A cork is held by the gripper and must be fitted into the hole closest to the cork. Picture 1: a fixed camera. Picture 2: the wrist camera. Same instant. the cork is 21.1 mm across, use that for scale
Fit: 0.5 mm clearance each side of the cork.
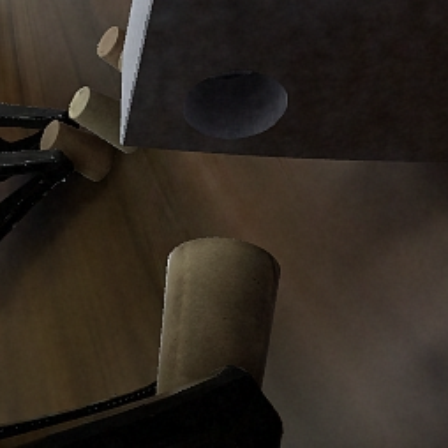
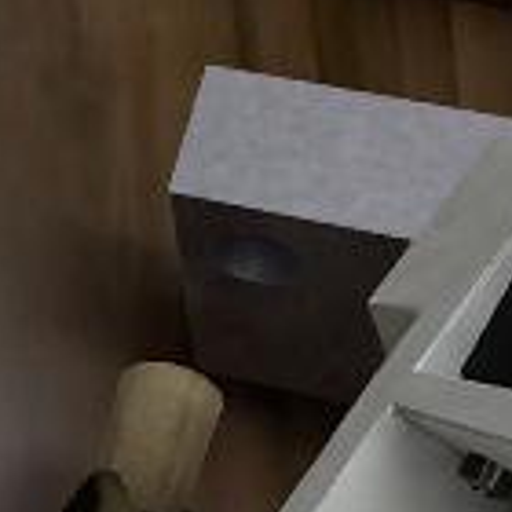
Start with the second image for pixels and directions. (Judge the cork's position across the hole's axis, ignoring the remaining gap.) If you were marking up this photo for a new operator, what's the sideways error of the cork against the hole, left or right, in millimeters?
Left, 9.0 mm
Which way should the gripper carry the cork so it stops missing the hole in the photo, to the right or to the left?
It should carry it to the right.
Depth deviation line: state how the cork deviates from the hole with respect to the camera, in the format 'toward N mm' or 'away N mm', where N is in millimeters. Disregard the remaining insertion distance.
toward 2.2 mm
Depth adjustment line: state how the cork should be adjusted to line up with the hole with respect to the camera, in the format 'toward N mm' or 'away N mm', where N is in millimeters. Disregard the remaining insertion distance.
away 2.2 mm
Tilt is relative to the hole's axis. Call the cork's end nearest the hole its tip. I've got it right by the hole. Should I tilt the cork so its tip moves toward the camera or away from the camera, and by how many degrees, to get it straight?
Tip toward the camera, 12°
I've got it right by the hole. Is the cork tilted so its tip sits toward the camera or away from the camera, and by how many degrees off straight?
Tip away from the camera, 12°
